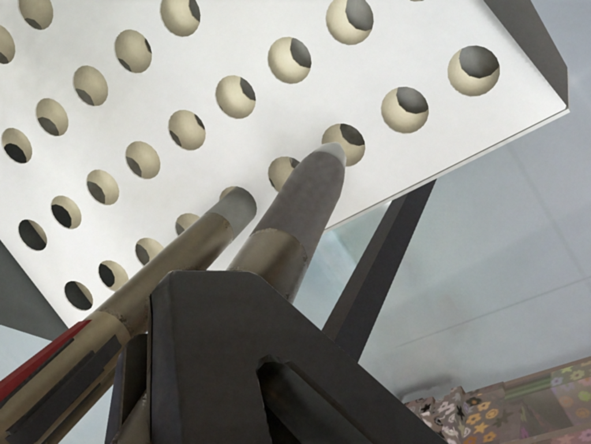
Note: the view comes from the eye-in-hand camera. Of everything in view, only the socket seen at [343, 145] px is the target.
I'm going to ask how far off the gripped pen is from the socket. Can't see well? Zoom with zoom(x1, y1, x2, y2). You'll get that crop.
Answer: zoom(260, 30, 440, 210)
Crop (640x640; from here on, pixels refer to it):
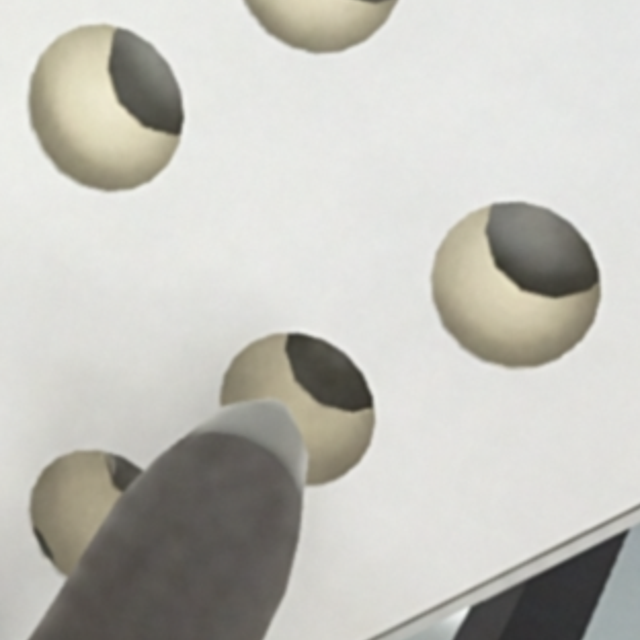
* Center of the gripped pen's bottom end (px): (272, 416)
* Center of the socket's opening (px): (296, 411)
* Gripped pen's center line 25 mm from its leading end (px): (181, 581)
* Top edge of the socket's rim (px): (298, 331)
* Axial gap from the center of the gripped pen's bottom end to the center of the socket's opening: 22.5 mm
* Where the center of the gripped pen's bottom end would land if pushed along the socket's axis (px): (362, 314)
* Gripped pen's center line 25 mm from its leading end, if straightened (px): (142, 564)
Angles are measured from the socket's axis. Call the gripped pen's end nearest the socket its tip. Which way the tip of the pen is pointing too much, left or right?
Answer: It points too much to the left.
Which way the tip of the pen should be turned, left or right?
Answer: It should be turned to the right.
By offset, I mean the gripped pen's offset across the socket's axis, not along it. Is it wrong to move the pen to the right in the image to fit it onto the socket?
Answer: Yes
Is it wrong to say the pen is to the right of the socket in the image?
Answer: No
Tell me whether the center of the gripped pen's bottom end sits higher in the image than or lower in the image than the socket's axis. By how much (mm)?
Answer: Higher, 7.8 mm
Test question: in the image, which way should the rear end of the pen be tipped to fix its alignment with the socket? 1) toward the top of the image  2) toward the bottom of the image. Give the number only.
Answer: 1
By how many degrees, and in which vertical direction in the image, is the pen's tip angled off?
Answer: 2° up
